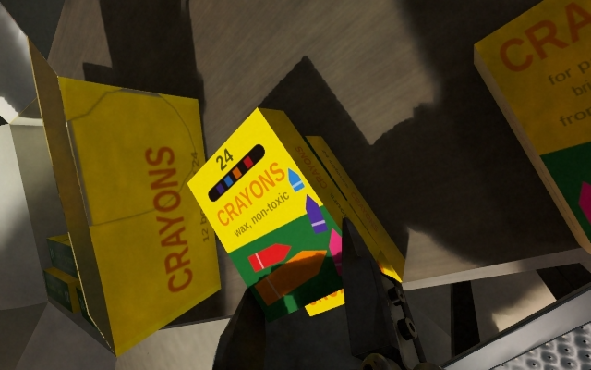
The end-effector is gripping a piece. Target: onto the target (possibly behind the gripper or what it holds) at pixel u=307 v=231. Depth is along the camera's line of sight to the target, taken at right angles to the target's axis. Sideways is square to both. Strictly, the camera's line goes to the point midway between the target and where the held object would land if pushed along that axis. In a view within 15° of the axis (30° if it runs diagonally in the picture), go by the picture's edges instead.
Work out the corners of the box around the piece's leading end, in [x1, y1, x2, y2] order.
[218, 110, 380, 295]
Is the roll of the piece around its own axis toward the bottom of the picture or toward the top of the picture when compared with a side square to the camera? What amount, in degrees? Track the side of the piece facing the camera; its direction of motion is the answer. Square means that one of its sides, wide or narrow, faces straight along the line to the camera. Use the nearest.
Up, 11°
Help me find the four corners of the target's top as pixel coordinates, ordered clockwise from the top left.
(240, 195), (305, 135), (403, 282), (309, 316)
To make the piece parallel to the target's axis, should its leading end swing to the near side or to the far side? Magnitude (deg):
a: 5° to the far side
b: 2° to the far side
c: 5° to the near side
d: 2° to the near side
c
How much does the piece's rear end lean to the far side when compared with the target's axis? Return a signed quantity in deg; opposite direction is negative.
-5
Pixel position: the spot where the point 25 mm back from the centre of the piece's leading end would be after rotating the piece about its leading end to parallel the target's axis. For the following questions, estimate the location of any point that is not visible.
(261, 217)
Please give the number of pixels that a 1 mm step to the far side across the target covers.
1.3
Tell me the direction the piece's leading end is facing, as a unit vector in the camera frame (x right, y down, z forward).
[0.45, -0.13, 0.89]
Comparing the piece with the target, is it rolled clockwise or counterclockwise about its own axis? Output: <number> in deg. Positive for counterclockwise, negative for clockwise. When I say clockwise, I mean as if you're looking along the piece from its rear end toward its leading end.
+1
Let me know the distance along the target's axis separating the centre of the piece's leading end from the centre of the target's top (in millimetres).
5 mm
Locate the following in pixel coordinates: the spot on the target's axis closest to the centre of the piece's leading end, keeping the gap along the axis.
(303, 233)
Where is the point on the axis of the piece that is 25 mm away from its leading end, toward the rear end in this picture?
(264, 217)
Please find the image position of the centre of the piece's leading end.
(287, 207)
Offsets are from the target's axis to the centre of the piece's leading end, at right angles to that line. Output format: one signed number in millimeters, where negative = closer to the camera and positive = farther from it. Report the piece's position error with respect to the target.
2
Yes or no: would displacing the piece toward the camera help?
Yes
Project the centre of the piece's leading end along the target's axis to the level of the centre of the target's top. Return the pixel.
(291, 205)
